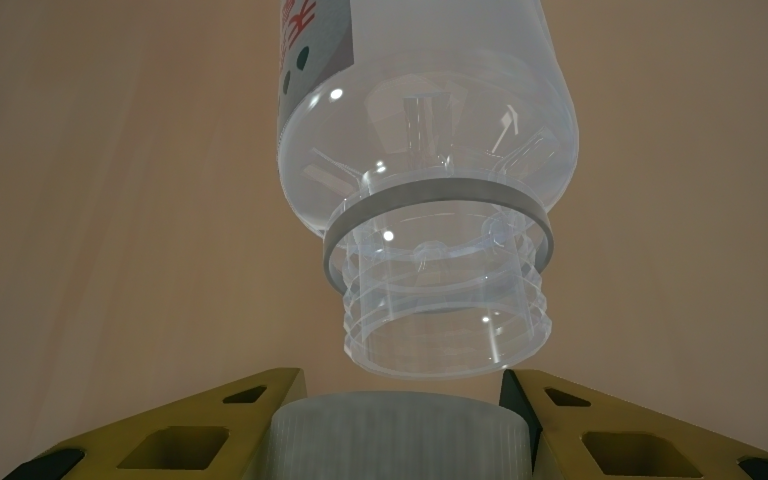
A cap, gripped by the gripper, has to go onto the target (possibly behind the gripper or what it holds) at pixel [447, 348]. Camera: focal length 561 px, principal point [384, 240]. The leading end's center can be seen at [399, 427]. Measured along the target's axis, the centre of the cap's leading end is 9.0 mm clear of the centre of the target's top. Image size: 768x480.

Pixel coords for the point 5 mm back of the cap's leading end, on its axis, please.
[398, 466]

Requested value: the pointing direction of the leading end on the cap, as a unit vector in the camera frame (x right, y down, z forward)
[0.04, -0.85, 0.52]

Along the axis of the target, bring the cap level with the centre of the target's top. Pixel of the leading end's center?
[395, 364]

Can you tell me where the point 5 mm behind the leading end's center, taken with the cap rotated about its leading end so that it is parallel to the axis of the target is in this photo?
[401, 465]

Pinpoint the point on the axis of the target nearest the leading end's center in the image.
[455, 413]

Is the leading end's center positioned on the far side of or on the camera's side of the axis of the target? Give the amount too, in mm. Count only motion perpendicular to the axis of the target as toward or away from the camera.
5 mm to the far side

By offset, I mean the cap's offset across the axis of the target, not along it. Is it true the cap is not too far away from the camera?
No

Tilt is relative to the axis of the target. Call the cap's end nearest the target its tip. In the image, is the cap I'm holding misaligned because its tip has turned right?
Yes

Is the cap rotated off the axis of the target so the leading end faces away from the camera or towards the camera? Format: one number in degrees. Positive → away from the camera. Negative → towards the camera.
-1
